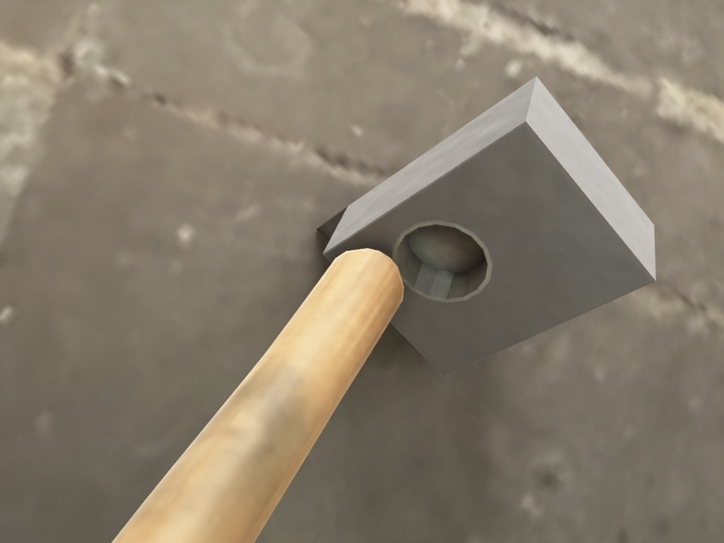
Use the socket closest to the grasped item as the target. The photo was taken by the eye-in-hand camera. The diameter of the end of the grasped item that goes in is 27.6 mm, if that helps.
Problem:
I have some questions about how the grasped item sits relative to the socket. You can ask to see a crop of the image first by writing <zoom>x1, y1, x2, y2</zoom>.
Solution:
<zoom>160, 103, 600, 543</zoom>
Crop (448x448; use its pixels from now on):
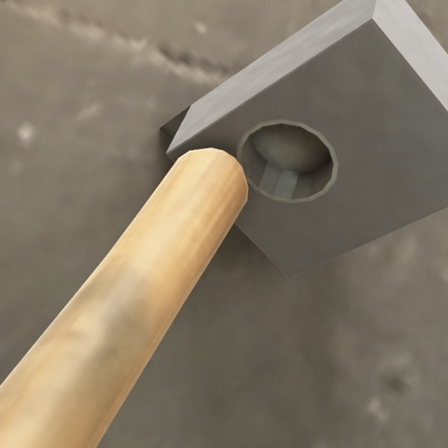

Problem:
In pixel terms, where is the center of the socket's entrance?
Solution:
(286, 162)

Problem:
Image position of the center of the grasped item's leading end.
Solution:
(215, 175)

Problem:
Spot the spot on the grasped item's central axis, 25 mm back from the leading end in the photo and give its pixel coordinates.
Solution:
(192, 213)

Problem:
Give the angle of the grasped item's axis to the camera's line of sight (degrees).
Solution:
36

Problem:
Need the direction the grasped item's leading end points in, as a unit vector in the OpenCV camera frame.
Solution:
[0.31, -0.49, 0.81]

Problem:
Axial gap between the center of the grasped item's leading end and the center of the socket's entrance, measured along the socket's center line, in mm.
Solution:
4.3 mm

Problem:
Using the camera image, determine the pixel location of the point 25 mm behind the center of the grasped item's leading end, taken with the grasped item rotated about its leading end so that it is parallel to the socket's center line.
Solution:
(195, 221)

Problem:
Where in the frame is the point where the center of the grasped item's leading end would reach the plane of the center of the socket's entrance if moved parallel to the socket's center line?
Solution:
(218, 168)

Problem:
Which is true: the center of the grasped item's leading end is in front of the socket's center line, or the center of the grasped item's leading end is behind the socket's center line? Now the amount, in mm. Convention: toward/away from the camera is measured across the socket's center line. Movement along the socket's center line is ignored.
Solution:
13.1 mm behind

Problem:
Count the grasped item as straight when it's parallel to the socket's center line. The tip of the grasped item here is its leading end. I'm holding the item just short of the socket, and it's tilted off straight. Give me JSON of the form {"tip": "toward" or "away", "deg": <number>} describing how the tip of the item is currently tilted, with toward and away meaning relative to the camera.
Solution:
{"tip": "away", "deg": 6}

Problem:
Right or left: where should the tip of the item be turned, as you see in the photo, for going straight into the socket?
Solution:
left

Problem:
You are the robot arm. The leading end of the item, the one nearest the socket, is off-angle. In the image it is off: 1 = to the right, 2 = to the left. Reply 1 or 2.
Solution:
1
